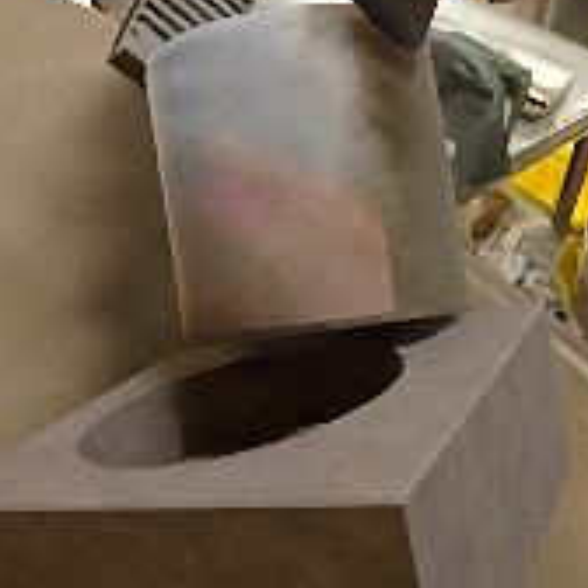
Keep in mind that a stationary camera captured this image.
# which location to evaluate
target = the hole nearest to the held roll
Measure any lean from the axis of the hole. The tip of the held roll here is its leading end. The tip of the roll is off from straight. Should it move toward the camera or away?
away
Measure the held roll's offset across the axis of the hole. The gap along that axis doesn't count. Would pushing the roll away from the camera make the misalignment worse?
Yes
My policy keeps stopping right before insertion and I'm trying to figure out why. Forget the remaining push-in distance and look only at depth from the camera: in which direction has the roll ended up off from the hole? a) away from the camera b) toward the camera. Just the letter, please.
a
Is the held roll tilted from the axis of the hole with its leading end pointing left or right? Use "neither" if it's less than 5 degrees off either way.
left
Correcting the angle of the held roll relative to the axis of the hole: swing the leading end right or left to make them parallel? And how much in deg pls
right, 7 degrees
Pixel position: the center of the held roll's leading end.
[325, 311]
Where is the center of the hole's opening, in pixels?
[238, 398]
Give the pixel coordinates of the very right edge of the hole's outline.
[402, 356]
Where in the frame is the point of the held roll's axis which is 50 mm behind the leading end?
[286, 61]
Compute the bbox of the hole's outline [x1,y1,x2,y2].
[77, 343, 404, 468]
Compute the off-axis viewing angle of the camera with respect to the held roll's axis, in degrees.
87 degrees
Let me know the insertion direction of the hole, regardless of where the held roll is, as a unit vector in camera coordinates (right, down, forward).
[0.29, 0.92, 0.28]
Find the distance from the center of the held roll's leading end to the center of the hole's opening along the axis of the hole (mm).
5.2 mm
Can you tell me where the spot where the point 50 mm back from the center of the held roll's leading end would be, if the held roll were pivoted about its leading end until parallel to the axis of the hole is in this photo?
[256, 62]
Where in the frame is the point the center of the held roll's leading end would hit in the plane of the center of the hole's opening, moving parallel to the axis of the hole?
[332, 337]
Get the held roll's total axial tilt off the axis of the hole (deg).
10 degrees
